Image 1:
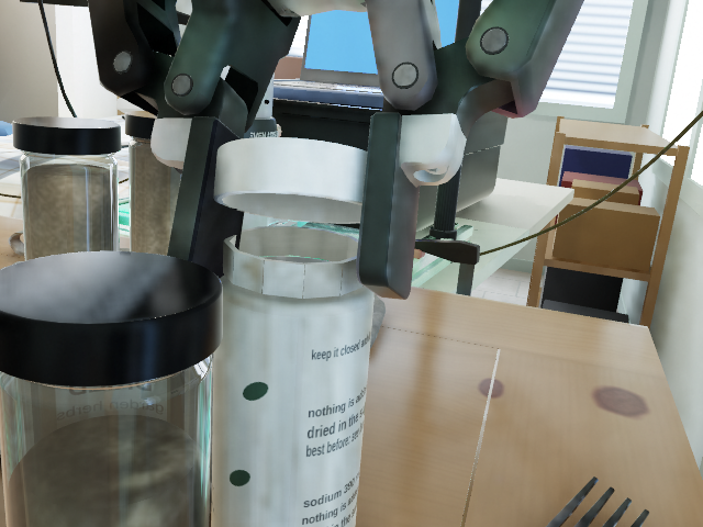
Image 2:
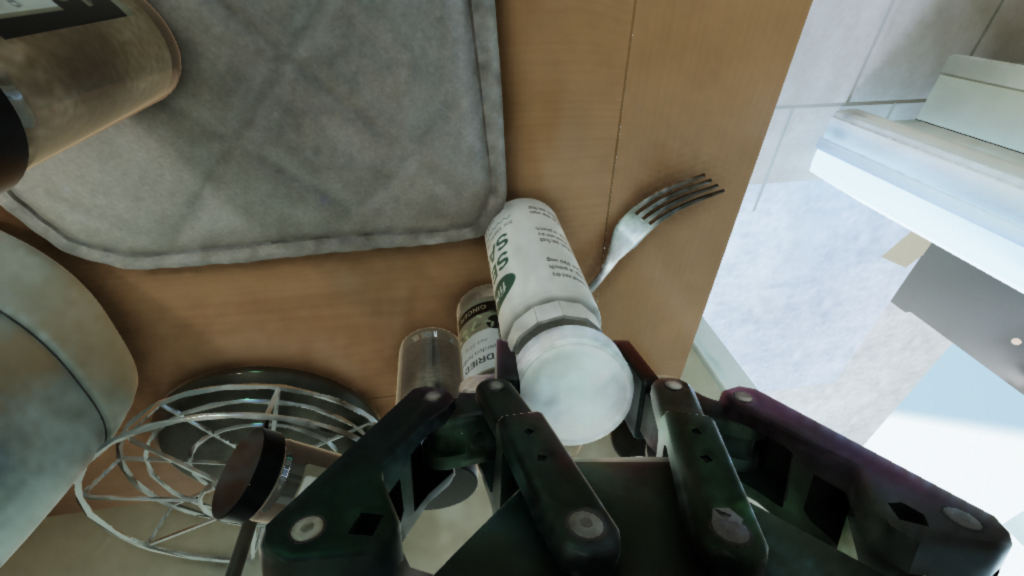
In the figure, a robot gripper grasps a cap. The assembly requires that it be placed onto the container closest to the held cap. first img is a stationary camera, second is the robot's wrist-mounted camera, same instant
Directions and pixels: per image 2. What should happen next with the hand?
Tilt the cap's tail end 21 deg away from the camera, pivoting on its leading end. Shift the cap 4.4 mm towards the camera. Then slide it straight on.

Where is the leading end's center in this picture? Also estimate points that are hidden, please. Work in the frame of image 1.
[301, 209]

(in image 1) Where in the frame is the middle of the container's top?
[297, 243]

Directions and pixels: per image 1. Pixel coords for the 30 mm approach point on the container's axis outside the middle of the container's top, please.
[305, 121]

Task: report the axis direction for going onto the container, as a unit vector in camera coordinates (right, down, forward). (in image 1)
[-0.08, 0.96, 0.28]

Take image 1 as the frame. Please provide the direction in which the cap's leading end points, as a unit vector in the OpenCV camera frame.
[-0.08, 0.99, -0.09]

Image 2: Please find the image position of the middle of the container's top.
[558, 350]

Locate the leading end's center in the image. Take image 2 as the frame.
[568, 377]

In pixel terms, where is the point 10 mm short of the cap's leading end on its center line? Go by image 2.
[573, 392]

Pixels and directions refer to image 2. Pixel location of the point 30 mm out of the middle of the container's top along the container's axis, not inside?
[580, 418]

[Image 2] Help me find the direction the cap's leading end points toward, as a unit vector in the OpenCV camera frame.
[-0.04, -0.31, 0.95]

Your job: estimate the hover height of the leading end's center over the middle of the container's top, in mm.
9.7 mm

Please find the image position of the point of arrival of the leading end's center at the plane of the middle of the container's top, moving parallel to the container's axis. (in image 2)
[562, 357]

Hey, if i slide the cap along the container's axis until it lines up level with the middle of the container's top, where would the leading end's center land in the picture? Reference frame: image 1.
[298, 248]
